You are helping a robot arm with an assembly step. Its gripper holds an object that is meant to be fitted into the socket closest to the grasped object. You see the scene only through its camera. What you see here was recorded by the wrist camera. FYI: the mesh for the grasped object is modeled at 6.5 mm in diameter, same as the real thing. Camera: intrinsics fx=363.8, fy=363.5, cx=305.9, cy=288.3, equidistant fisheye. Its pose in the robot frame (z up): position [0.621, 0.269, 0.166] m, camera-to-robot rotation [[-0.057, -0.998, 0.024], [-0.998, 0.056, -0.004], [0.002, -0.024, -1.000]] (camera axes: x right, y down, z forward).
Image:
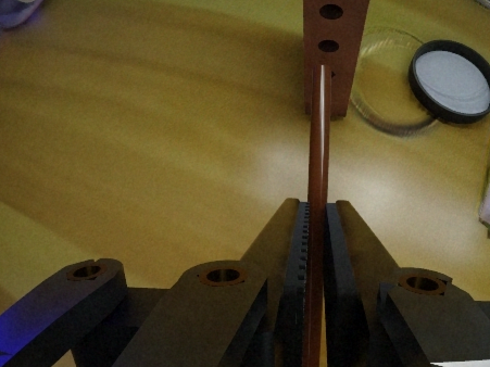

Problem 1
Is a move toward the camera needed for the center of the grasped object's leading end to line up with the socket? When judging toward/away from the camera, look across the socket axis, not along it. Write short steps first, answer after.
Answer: Leading end at (322, 67), socket at (328, 46)
Gap along the axis ≈ 12.4 mm
Pushed straight in, it lands at (323, 41)
Its miss has a component of 4.3 px toward the camera
Scale that way ≈ 1.66 px/mm
Offset = 4.3 / 1.66 = 2.6 mm
Answer: No
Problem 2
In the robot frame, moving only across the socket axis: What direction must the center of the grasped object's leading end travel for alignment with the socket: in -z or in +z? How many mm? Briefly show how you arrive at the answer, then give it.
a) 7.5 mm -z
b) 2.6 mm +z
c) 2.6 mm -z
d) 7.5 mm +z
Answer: Move right ≈ 1.9 mm, along [-0.11, -0.99, 0.02]
Move away from the camera ≈ 2.6 mm, along [0.00, -0.02, -1.00]
z: 1.9 × 0.02 + 2.6 × -1.0 = -2.6 mm
Answer: c
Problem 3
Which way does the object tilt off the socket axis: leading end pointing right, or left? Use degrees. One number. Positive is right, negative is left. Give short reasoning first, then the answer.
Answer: Leading end at (322, 67)
50 mm back along its center line: (317, 207)
If it were straight, that would be at (314, 203)
The difference has a component of 2.4 px right
At about 3.23 px/mm, that's 2.4 / 3.23 = 0.7 mm
Its rear end leans asin(0.7 / 50) = 1° that way, so its leading end points left
Answer: -1
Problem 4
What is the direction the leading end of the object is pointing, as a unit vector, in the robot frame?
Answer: [0.99, -0.09, 0.13]
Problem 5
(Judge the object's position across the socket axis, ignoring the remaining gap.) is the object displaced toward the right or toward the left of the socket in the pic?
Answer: toward the left
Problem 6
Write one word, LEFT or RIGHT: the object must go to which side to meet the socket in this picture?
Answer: RIGHT
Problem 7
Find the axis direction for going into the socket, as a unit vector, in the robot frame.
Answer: [0.99, -0.11, 0.00]
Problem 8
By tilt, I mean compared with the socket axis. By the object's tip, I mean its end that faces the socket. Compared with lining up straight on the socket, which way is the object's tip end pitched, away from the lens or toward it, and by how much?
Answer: Toward the lens, 8°
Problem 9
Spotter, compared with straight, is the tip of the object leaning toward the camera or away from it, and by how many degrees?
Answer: Toward the camera, 8°
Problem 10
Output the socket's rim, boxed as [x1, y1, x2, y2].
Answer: [317, 39, 339, 52]
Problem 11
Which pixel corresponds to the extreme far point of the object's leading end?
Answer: (321, 71)
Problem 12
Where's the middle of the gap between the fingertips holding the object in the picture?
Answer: (316, 234)
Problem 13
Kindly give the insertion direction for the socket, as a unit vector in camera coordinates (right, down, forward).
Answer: [0.06, -1.00, 0.02]
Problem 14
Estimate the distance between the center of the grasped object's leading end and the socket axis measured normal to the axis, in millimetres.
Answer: 3.2 mm
